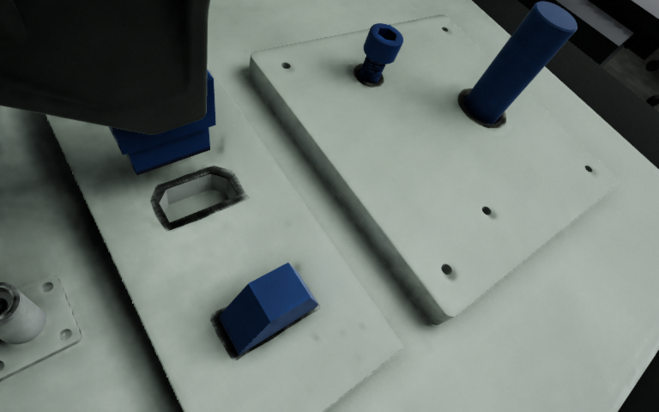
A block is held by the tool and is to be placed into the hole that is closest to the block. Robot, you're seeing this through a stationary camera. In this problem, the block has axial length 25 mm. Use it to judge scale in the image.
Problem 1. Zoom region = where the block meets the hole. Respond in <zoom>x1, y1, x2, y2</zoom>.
<zoom>50, 40, 280, 270</zoom>
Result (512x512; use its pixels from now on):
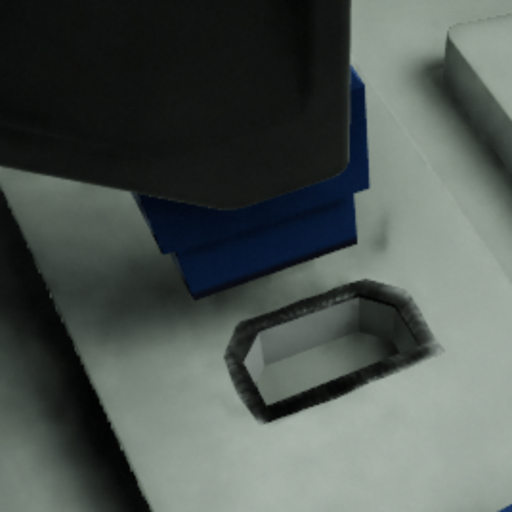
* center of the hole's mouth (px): (328, 341)
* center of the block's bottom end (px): (262, 240)
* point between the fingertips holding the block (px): (252, 138)
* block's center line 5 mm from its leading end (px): (255, 212)
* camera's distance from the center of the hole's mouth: 10.8 cm
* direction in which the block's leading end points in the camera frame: [-0.22, 0.48, 0.85]
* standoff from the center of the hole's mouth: 10.6 mm
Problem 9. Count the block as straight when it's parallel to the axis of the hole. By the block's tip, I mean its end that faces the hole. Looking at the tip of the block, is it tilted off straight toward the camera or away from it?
Away
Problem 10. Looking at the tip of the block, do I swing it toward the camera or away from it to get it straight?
Toward
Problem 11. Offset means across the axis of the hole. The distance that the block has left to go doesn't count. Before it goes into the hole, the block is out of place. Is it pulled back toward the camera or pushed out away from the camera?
Pushed out
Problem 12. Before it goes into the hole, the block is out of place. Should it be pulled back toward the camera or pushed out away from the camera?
Pulled back
